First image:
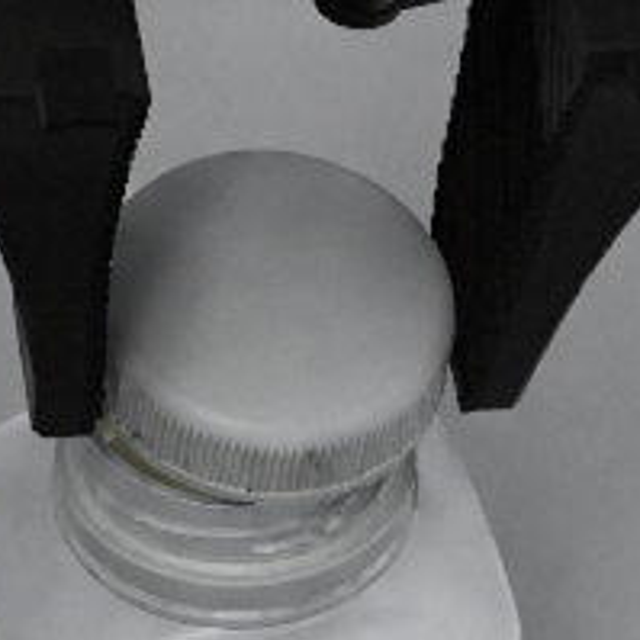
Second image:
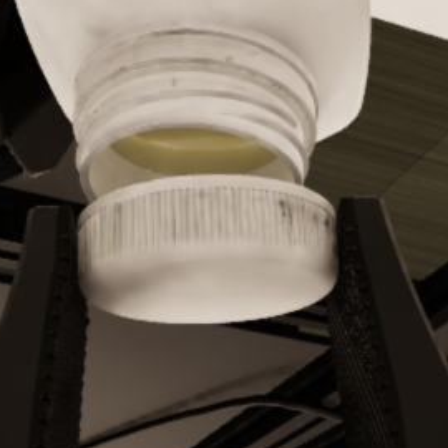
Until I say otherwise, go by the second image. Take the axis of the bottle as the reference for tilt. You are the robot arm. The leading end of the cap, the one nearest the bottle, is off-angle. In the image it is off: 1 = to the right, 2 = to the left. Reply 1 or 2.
2
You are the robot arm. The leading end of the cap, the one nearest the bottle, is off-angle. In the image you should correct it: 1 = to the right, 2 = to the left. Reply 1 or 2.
1
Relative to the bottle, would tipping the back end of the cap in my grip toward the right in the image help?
No
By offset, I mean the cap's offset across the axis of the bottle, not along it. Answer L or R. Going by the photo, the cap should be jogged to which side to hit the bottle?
L
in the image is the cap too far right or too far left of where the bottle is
too far right
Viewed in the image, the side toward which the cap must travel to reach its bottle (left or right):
Left
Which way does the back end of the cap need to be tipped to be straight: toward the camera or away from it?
The back end needs to be tipped toward the camera.
